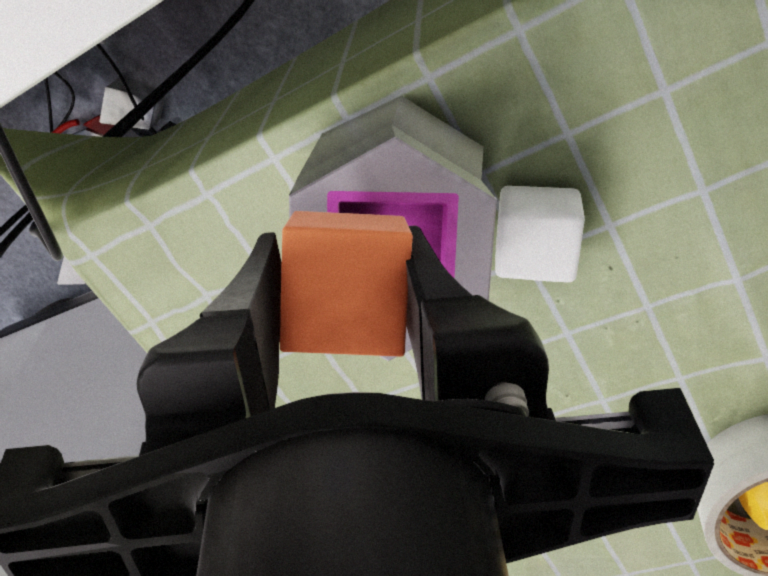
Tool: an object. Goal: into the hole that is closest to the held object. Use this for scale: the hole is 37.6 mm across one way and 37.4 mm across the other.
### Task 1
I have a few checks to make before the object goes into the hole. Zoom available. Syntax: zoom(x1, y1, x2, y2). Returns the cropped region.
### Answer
zoom(250, 50, 570, 370)
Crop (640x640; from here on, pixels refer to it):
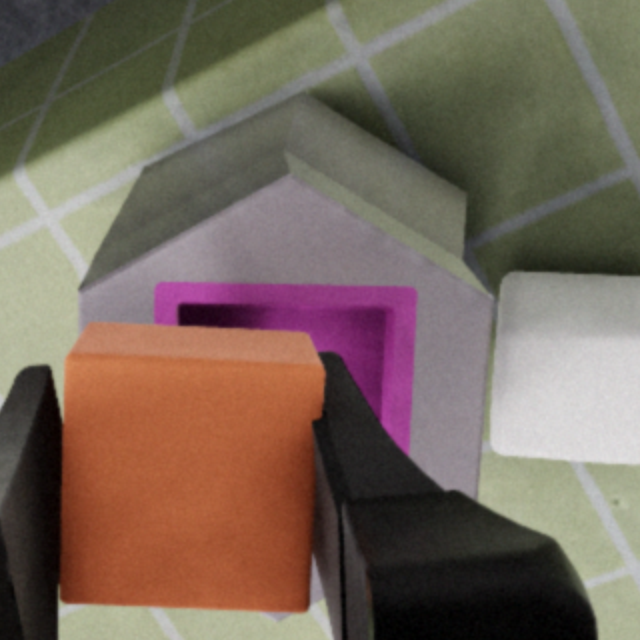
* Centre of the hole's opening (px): (283, 410)

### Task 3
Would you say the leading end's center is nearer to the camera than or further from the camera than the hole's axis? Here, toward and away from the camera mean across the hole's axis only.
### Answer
Nearer
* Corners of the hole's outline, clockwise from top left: (175, 302), (397, 306), (385, 513), (174, 510)
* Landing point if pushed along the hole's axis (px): (197, 401)

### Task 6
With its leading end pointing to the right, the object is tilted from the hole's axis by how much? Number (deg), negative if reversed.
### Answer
-1

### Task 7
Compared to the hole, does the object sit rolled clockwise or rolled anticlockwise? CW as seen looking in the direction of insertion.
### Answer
Clockwise

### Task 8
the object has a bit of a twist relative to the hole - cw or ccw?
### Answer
cw
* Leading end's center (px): (194, 435)
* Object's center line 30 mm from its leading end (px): (192, 478)
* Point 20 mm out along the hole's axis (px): (287, 446)
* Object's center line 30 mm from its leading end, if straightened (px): (189, 499)

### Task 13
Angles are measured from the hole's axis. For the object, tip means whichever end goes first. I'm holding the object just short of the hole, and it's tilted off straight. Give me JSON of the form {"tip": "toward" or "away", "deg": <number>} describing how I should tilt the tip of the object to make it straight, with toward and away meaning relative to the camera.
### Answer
{"tip": "toward", "deg": 6}

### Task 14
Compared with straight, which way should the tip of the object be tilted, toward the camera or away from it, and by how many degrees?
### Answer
Toward the camera, 6°
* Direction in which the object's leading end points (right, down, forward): [-0.04, -0.23, 0.97]
